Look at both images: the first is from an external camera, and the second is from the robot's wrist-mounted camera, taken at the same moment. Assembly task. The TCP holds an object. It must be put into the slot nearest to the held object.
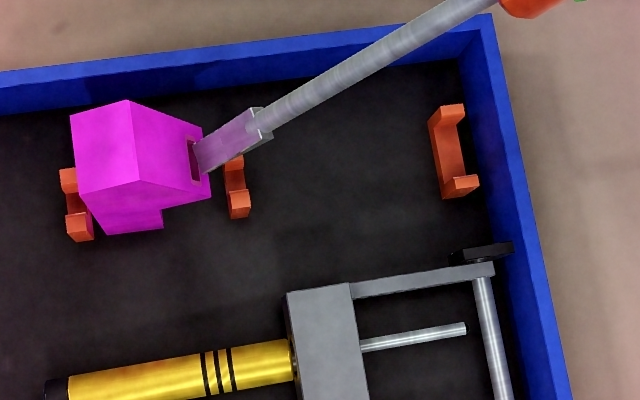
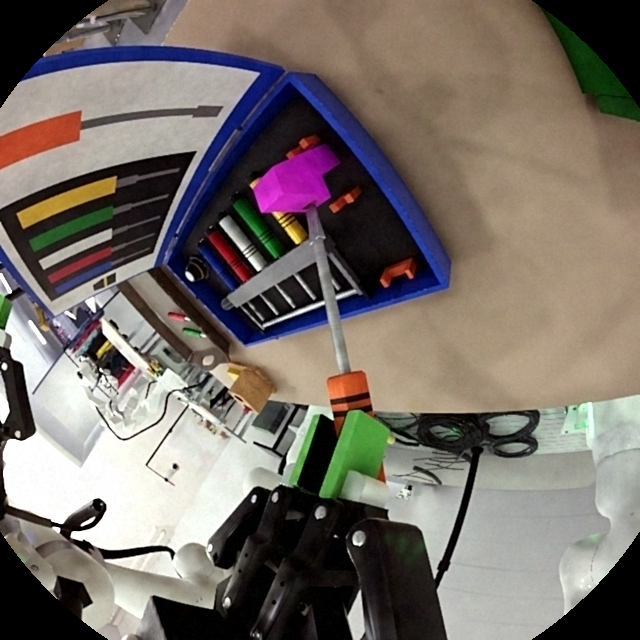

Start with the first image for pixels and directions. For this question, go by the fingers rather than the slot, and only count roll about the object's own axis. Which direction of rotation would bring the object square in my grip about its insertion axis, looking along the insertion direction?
Clockwise

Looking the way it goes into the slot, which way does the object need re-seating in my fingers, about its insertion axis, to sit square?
Clockwise

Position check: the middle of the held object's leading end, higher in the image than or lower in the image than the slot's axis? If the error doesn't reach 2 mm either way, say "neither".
neither

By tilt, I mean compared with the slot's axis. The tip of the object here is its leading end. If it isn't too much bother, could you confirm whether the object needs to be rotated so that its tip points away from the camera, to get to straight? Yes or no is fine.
No

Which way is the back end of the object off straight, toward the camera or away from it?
Toward the camera, by 18°.

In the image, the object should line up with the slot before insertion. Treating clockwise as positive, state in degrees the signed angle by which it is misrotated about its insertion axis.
-7°

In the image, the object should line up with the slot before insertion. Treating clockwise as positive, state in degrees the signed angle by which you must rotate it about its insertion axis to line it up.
+7°

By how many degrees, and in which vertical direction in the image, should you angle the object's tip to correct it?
12° up

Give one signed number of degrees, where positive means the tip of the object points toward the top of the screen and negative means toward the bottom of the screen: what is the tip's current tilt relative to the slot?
-12
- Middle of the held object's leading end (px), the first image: (198, 159)
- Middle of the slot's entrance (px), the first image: (193, 160)
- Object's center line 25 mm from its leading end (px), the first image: (260, 124)
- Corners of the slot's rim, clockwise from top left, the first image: (186, 138), (194, 141), (200, 181), (192, 179)
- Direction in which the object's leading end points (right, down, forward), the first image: [-0.72, 0.35, 0.60]
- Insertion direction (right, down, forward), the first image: [-0.92, 0.21, 0.32]
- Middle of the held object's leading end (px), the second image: (310, 207)
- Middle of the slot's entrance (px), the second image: (310, 205)
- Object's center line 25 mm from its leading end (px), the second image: (317, 240)
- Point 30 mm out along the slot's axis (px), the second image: (327, 248)
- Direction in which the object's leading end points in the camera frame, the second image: [-0.18, -0.94, 0.28]
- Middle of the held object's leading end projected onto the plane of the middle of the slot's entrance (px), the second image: (309, 205)
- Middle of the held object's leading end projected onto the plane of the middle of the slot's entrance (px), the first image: (193, 161)

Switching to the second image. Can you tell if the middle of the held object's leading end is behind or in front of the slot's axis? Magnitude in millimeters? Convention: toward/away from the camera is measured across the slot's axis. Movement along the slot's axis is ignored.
0.0 mm

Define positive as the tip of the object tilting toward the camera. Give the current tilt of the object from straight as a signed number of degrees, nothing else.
-20
